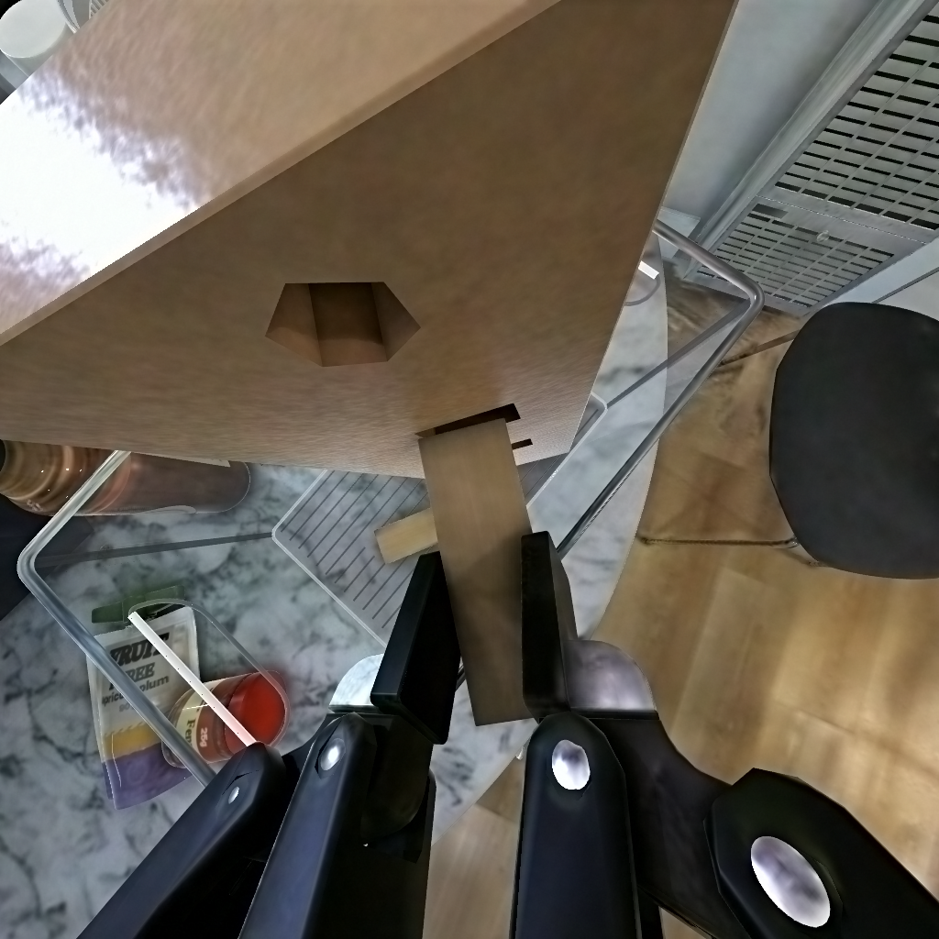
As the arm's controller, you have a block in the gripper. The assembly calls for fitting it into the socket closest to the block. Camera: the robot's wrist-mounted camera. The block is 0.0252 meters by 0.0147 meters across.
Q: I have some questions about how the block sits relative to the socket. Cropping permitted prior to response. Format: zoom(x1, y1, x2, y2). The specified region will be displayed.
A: zoom(220, 340, 660, 780)
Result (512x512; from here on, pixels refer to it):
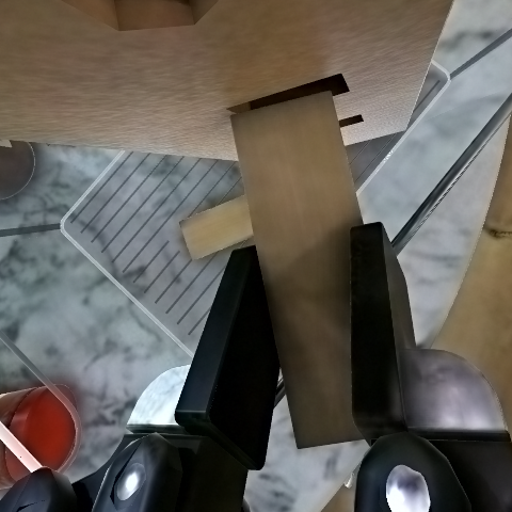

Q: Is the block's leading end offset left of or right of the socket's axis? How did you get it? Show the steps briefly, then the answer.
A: Leading end at (283, 109), socket at (291, 99)
Gap along the axis ≈ 0.9 mm
Pushed straight in, it lands at (282, 105)
Its miss has a component of 9.6 px left
Scale that way ≈ 3.94 px/mm
Offset = 9.6 / 3.94 = 2.4 mm
=> left

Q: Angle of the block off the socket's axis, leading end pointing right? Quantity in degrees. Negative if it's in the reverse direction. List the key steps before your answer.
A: Leading end at (283, 109)
50 mm back along its center line: (327, 307)
If it were straight, that would be at (328, 306)
The difference has a component of 1.1 px left
At about 4.15 px/mm, that's 1.1 / 4.15 = 0.3 mm
Its back end leans asin(0.3 / 50) = 0° that way
=> 0

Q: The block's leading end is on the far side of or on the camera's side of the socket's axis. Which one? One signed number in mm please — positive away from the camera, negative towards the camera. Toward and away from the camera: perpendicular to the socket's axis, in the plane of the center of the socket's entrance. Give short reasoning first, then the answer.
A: Leading end at (283, 109), socket at (291, 99)
Gap along the axis ≈ 0.9 mm
Pushed straight in, it lands at (282, 105)
Its miss has a component of 4.3 px away from the camera
Scale that way ≈ 1.02 px/mm
Offset = 4.3 / 1.02 = 4.2 mm
=> 4.2

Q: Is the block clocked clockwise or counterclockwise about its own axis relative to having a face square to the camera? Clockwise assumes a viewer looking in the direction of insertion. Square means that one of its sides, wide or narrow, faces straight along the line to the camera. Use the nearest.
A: counterclockwise

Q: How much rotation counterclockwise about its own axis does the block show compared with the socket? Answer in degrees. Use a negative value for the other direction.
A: -8

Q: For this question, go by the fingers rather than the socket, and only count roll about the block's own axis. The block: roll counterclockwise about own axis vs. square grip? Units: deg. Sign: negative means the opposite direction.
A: -14

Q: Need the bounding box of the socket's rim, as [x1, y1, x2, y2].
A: [225, 72, 350, 119]

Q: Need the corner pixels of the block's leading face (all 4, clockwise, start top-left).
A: (228, 115), (330, 89), (331, 104), (244, 125)

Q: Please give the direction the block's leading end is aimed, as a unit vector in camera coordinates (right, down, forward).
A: [-0.22, -0.97, 0.13]

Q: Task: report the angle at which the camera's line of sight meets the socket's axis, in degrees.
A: 75°

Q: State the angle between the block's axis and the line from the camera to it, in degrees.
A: 76°

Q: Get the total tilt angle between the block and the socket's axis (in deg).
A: 0°
